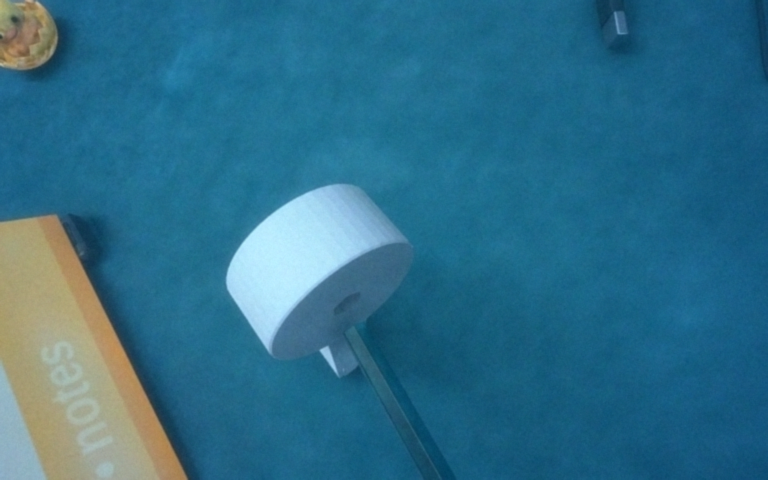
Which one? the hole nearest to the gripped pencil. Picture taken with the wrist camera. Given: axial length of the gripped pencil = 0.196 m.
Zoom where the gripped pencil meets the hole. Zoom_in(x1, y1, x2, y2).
zoom_in(300, 250, 460, 410)
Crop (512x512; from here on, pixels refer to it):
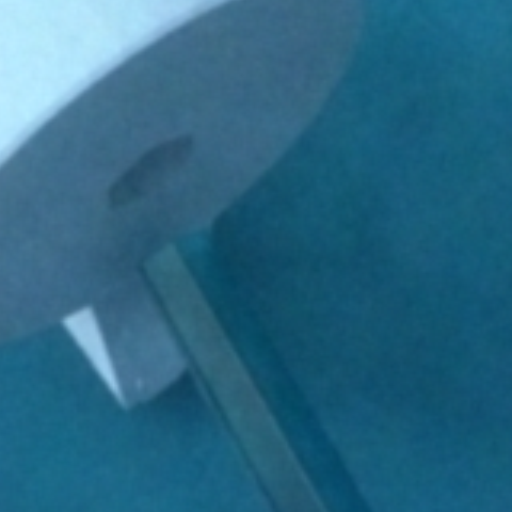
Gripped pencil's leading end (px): (172, 253)
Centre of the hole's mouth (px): (151, 171)

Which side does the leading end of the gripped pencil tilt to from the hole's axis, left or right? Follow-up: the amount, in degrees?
Right, 7 degrees

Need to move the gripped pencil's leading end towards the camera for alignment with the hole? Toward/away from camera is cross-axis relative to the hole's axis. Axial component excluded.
Yes

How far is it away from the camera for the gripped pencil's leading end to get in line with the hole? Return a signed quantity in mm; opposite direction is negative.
-7.6
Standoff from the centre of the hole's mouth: 5.2 mm
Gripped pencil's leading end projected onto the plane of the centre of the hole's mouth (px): (140, 212)

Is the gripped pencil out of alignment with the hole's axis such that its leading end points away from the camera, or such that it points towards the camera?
Away

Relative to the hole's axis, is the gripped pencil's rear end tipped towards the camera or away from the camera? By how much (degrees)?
Towards, 3 degrees
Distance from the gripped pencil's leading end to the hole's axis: 8.3 mm
